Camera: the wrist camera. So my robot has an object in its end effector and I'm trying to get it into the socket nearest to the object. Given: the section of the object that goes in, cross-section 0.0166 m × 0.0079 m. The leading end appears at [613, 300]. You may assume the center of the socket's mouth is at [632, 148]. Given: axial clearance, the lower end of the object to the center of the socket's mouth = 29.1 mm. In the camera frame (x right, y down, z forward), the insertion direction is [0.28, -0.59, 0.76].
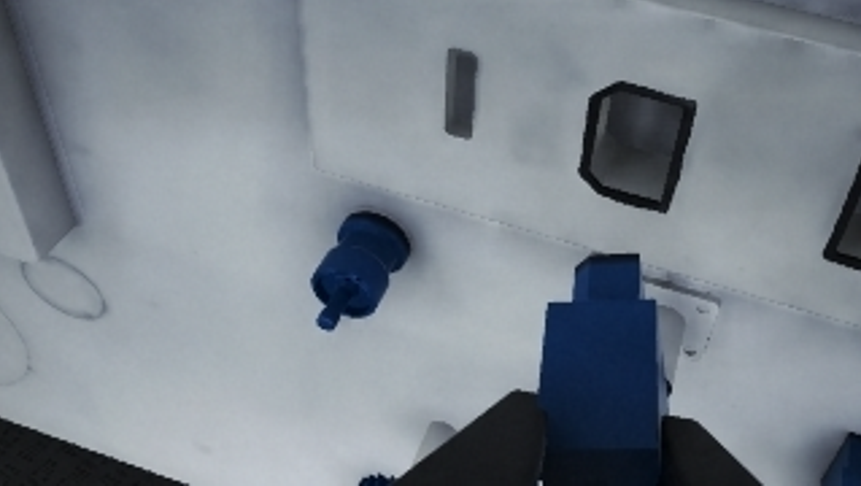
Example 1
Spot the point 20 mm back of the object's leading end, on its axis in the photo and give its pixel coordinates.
[608, 447]

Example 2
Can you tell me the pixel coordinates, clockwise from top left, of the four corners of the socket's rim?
[603, 86], [685, 107], [660, 205], [585, 184]

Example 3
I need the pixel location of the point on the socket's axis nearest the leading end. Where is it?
[583, 295]

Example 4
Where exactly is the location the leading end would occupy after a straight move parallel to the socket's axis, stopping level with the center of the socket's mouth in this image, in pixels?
[658, 151]

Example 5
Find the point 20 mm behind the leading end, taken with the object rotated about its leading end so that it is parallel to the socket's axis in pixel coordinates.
[571, 441]

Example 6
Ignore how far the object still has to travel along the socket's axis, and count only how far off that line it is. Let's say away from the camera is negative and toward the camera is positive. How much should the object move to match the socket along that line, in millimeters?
-1 mm

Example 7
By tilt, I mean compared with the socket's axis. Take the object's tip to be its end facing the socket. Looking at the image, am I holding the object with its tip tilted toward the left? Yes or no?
Yes

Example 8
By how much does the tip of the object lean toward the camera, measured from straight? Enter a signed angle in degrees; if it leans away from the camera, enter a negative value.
-2°

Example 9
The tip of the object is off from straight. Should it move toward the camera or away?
toward

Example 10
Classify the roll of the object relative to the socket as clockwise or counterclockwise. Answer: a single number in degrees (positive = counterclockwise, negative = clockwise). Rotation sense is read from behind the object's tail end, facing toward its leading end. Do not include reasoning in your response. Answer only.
15
